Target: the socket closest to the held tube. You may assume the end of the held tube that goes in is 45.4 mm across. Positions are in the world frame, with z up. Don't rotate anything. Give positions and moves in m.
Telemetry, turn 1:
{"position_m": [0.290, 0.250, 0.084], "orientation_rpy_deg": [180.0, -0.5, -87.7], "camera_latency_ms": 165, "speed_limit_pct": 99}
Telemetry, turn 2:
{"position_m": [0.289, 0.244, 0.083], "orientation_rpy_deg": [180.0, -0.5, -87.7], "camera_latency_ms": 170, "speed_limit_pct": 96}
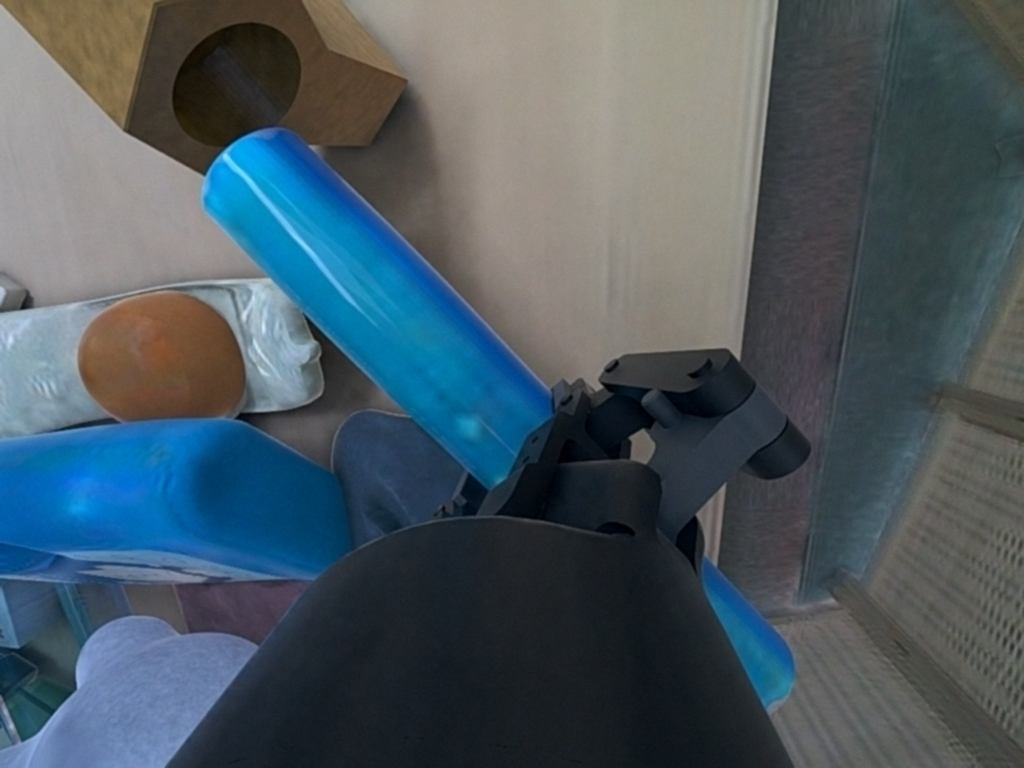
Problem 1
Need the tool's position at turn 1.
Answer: [0.290, 0.250, 0.084]
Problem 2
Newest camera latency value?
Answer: 170 ms
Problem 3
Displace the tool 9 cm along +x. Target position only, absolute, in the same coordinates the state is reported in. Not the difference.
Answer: [0.379, 0.244, 0.083]
